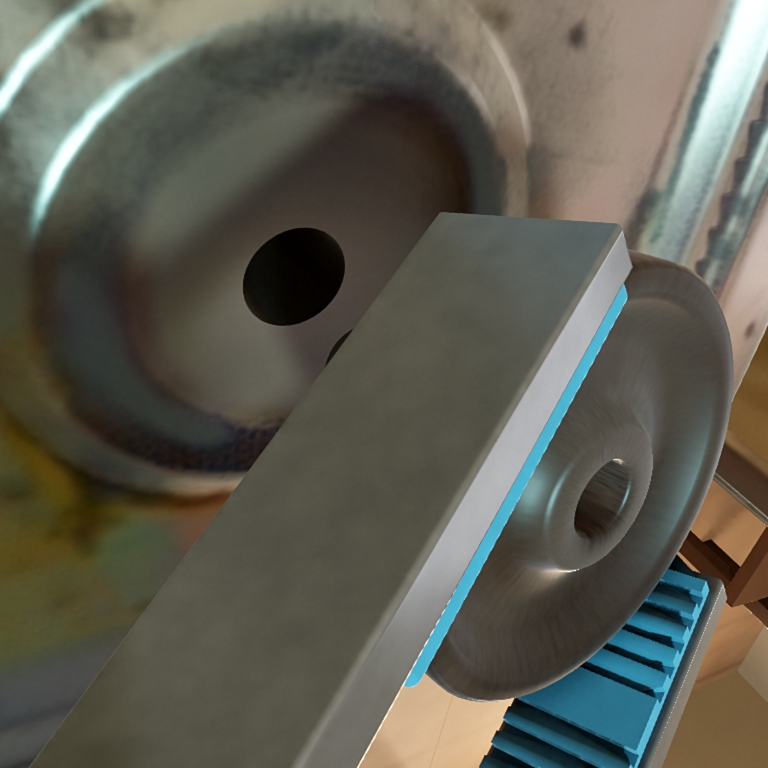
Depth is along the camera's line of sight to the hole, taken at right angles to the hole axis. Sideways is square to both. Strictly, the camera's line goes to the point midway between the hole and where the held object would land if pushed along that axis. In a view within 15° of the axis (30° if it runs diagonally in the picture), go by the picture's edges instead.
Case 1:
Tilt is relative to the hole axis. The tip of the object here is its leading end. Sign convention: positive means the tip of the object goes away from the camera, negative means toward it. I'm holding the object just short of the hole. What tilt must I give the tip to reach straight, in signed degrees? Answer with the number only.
-3
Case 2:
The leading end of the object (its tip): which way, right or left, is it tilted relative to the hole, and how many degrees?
Left, 15°
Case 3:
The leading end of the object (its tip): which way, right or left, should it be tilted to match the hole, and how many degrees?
Right, 15°
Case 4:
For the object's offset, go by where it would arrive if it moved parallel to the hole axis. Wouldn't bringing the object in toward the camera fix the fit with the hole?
Yes
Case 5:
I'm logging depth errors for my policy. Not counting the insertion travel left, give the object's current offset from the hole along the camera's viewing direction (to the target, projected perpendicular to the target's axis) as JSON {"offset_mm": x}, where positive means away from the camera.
{"offset_mm": 3}
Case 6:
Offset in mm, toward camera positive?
-3 mm
